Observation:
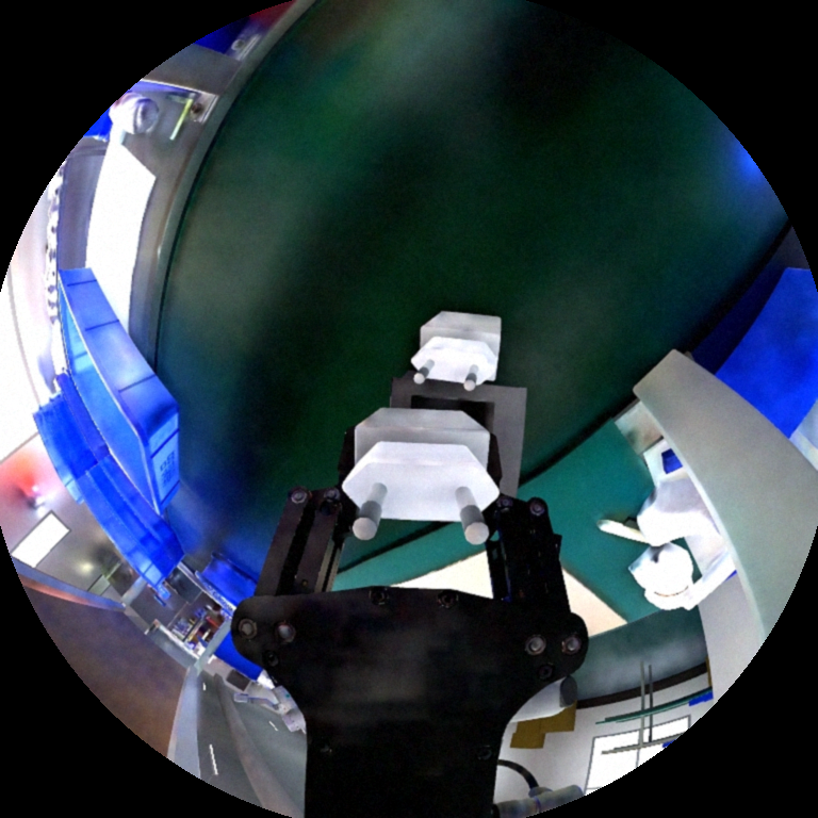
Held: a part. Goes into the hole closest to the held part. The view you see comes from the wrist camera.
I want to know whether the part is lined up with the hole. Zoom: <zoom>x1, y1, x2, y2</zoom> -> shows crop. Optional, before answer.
<zoom>280, 350, 560, 630</zoom>
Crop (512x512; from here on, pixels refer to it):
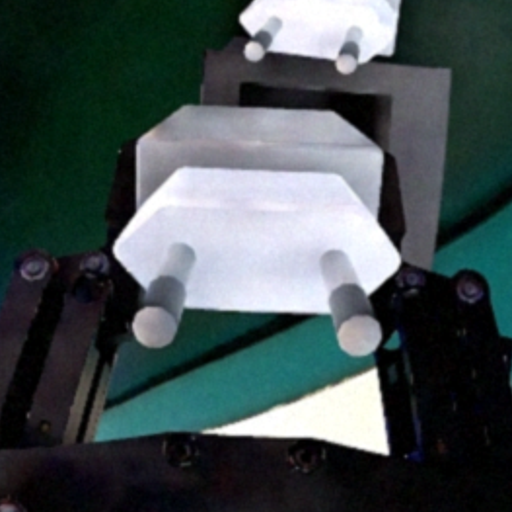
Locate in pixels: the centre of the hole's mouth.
[313, 137]
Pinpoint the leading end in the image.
[257, 155]
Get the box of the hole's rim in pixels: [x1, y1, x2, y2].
[231, 80, 392, 191]
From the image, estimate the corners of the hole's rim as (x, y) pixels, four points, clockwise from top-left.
[238, 80], [392, 92], [384, 191], [231, 182]
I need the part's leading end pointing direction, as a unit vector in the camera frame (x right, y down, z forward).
[0.04, -0.10, 0.99]
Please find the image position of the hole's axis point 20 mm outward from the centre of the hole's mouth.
[326, 143]
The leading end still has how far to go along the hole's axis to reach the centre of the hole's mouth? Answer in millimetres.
Unclear from nearly end-on: roughly 0 to 10 mm. A look from the side would help.
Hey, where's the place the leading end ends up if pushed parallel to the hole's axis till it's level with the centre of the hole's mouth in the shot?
[256, 152]
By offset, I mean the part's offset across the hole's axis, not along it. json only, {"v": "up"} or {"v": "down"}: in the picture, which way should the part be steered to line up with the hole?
{"v": "up"}
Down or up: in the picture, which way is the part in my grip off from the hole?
down
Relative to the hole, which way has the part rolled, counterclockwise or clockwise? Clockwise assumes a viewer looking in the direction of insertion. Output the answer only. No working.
counterclockwise
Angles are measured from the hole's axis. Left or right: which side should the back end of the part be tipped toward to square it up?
Right
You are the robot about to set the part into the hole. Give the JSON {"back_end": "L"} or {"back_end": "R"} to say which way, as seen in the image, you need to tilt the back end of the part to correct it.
{"back_end": "R"}
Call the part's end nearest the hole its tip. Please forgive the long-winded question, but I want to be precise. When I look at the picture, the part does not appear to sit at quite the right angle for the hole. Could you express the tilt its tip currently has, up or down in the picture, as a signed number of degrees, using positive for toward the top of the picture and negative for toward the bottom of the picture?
+5°
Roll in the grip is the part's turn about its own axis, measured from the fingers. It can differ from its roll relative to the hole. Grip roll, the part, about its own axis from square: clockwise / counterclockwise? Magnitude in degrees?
0°
